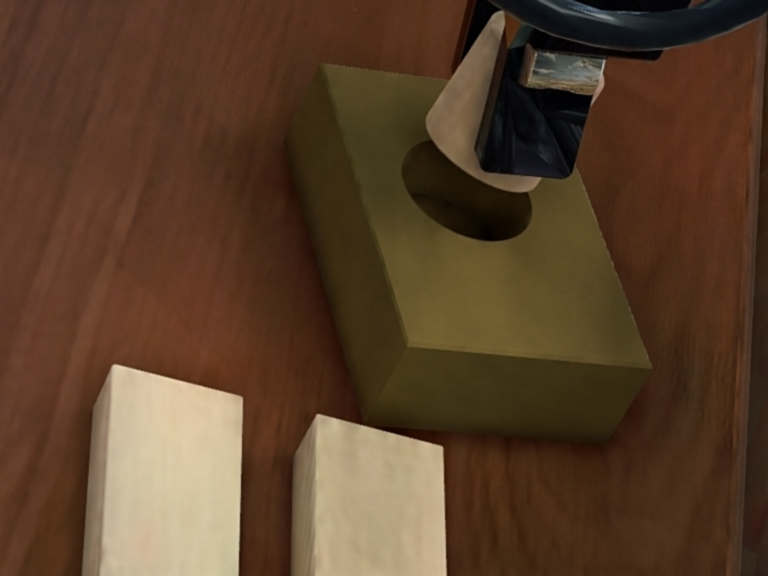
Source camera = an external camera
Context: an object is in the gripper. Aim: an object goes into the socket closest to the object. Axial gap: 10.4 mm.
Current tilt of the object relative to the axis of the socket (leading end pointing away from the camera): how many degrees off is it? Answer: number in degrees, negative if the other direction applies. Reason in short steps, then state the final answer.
Leading end at [481, 151]
10 mm back along its center line: [503, 116]
If it were straight, that would be at [498, 119]
The difference has a component of 5.8 px further from the camera
At about 2.65 px/mm, that's 5.8 / 2.65 = 2.2 mm
Its top leans asin(2.2 / 10) = 13° that way, so its leading end points nearer to the camera
So: -13

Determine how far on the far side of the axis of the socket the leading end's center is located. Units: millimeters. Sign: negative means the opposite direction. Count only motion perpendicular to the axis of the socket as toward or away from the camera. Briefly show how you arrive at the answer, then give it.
Leading end at [481, 151], socket at [467, 189]
Gap along the axis ≈ 10.4 mm
Pushed straight in, it lands at [463, 184]
Its miss has a component of 3.1 px further from the camera
Scale that way ≈ 2.69 px/mm
Offset = 3.1 / 2.69 = 1.2 mm
So: 1.2

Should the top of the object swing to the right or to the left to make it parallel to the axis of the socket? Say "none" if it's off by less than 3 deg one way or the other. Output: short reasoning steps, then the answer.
Leading end at [481, 151]
10 mm back along its center line: [503, 116]
If it were straight, that would be at [498, 119]
The difference has a component of 3.7 px to the right
At about 4.52 px/mm, that's 3.7 / 4.52 = 0.8 mm
Its top leans asin(0.8 / 10) = 5° that way, so its leading end points to the left
So: Left

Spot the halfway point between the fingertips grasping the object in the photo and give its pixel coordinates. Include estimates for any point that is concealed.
[507, 127]

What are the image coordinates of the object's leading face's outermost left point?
[425, 116]

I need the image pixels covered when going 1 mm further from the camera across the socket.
2.7

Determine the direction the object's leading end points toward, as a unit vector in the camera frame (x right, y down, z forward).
[-0.49, 0.75, 0.45]

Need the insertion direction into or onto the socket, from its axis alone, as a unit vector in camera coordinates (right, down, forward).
[-0.36, 0.68, 0.64]
